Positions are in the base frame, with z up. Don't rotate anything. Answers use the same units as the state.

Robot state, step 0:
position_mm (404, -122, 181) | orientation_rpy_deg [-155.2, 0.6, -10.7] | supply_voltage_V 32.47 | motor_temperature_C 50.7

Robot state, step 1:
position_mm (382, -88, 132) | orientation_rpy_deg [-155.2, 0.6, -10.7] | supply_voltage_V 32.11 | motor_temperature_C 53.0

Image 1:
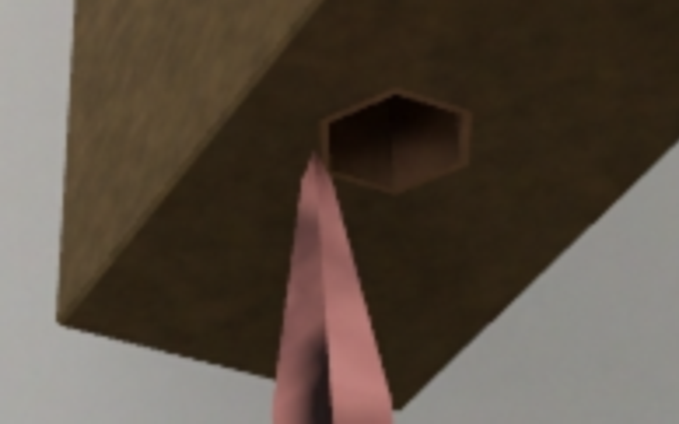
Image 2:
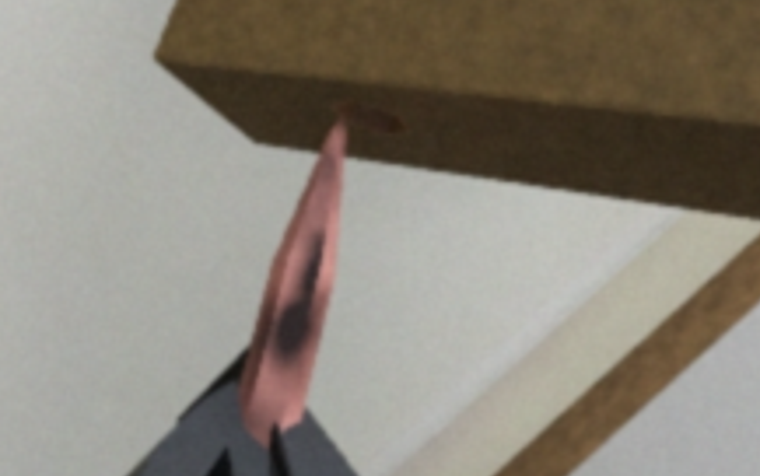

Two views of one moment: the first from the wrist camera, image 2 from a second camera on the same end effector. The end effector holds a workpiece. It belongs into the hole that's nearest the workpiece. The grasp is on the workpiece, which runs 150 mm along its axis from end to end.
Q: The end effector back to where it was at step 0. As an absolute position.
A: (404, -122, 181)
